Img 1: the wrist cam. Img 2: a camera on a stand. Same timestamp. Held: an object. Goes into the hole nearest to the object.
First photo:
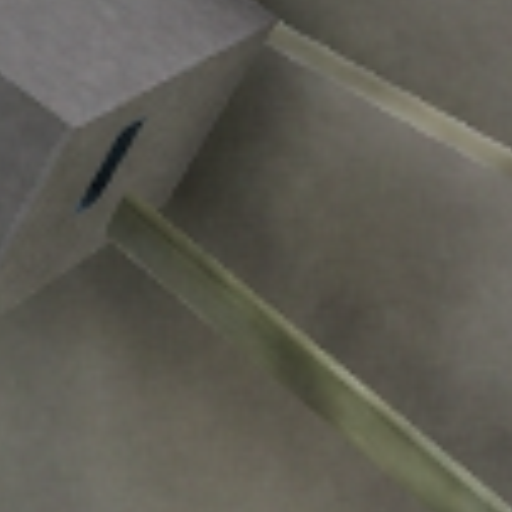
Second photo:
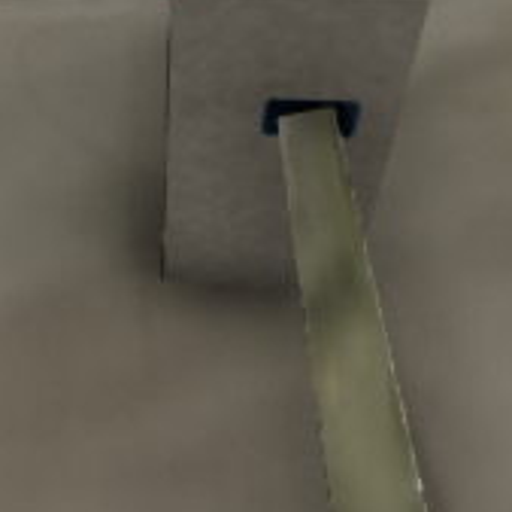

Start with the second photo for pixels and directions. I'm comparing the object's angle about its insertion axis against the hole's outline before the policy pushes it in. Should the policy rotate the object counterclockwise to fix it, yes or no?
No.
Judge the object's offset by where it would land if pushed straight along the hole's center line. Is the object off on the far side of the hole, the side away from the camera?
No
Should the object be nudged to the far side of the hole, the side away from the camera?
Yes
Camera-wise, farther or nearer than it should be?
Nearer
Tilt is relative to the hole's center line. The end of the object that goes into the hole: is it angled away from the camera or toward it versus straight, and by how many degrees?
Away from the camera, 6°
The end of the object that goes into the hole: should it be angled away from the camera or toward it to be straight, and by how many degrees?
Toward the camera, 6°
